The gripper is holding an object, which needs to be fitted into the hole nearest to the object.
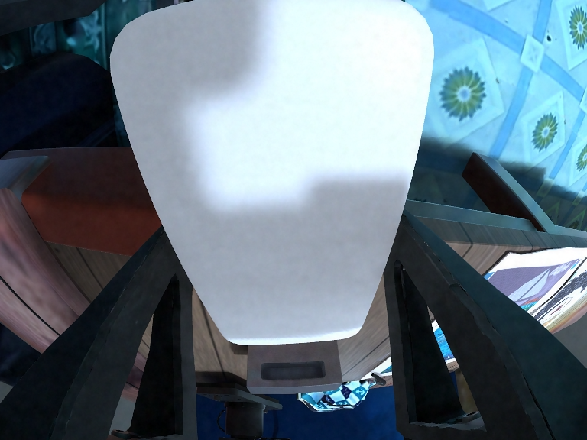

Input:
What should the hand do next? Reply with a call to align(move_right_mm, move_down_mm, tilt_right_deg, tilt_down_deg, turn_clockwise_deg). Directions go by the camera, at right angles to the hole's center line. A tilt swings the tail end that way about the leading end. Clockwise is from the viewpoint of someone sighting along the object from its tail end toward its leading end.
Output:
align(3.7, -16.0, 3, 0, 0)

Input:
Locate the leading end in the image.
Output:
(292, 328)

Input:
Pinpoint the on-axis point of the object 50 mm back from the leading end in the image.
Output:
(286, 259)

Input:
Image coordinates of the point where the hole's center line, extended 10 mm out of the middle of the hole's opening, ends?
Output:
(293, 368)

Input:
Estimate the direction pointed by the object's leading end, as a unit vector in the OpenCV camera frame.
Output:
[0.03, 0.74, 0.67]

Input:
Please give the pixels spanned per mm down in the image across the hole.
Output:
1.0

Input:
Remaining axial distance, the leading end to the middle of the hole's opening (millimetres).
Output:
Can't tell exactly from nearly end-on: roughly 129 to 155 mm. A side view would help.

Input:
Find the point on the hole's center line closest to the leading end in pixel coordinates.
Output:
(300, 299)

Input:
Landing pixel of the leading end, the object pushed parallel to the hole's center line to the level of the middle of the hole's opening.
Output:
(289, 386)

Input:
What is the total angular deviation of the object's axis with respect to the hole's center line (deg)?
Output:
3°
